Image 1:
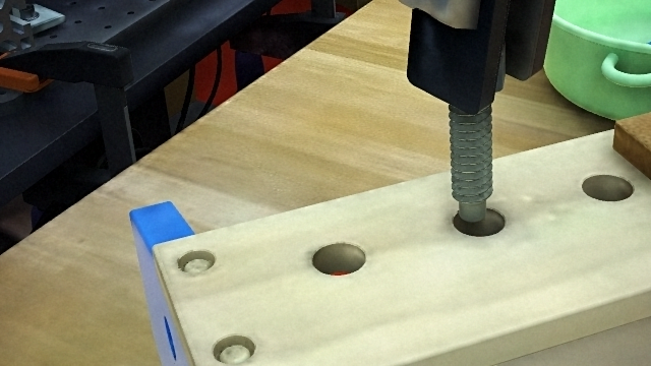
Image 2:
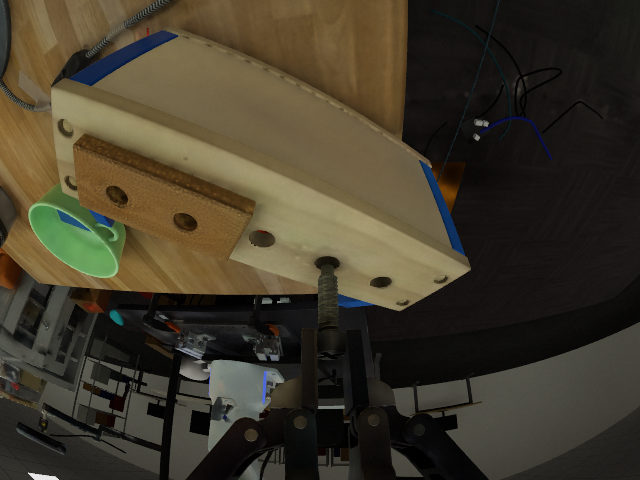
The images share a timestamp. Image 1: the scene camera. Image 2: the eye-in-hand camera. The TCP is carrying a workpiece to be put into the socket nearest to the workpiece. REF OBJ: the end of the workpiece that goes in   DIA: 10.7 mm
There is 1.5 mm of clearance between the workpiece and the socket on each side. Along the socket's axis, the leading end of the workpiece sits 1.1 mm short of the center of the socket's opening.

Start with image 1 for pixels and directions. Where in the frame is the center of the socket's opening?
(478, 220)

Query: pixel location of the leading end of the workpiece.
(472, 215)

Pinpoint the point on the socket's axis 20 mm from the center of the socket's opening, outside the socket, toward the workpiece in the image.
(480, 158)

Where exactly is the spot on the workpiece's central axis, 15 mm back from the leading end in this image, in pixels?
(471, 168)

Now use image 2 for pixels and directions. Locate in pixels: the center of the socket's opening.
(327, 263)

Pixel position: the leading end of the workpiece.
(327, 267)

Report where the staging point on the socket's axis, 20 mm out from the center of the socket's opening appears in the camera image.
(327, 295)

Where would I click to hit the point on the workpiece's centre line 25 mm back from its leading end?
(328, 307)

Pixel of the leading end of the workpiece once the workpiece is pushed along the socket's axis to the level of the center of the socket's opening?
(327, 265)

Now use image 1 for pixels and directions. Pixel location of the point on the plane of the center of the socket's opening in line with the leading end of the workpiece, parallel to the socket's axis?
(472, 218)

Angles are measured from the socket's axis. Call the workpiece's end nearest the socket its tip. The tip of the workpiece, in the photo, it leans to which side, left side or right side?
right

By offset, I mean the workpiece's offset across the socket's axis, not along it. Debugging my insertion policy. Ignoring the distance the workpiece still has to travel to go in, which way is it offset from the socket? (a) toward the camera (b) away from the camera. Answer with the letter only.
b

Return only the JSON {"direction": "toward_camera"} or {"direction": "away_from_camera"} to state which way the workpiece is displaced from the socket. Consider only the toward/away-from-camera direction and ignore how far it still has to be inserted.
{"direction": "away_from_camera"}

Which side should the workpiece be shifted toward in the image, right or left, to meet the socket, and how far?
Right, 2 mm

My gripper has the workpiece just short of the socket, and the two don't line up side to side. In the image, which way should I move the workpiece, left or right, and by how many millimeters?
Right, 2 mm

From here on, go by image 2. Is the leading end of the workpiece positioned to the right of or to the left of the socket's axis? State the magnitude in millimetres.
0 mm

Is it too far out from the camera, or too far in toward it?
Too far out from the camera, 2 mm.
